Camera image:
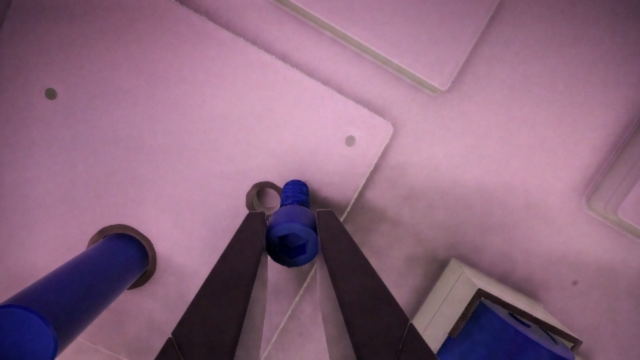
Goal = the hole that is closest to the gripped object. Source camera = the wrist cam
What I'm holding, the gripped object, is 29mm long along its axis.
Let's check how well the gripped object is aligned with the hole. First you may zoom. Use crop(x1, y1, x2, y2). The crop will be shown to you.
crop(250, 140, 380, 270)
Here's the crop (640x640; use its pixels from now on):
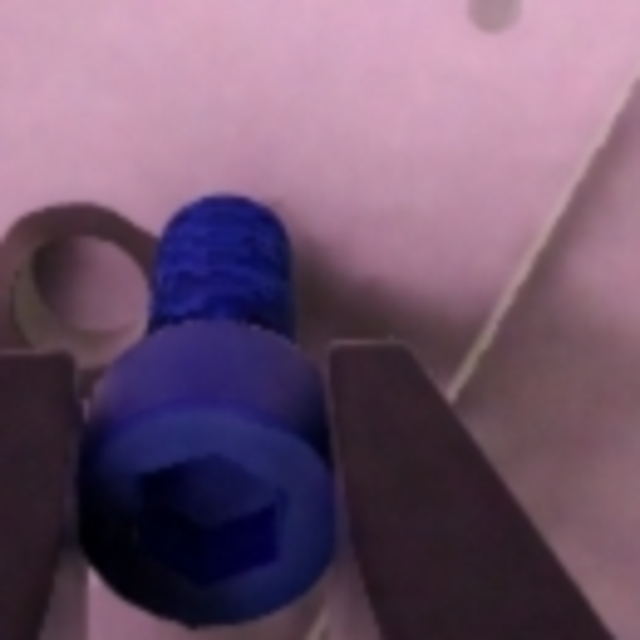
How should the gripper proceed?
Swing the gripped object's back end 14° toward the top of the picture, pivoting on its leading end. Shift the gripped object 9 mm to the left and 4 mm toward the bottom of the picture. Then guide it straight in.
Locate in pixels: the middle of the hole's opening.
(80, 304)
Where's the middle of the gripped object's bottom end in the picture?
(225, 250)
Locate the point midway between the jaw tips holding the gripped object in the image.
(178, 413)
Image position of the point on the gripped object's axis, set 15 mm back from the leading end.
(213, 374)
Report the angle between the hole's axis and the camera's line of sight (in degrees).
16°
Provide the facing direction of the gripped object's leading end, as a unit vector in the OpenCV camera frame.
[-0.02, -0.42, 0.91]
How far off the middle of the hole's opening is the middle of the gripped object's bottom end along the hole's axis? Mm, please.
2 mm
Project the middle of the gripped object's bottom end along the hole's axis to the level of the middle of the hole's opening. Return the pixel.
(226, 244)
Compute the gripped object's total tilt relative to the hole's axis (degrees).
14°
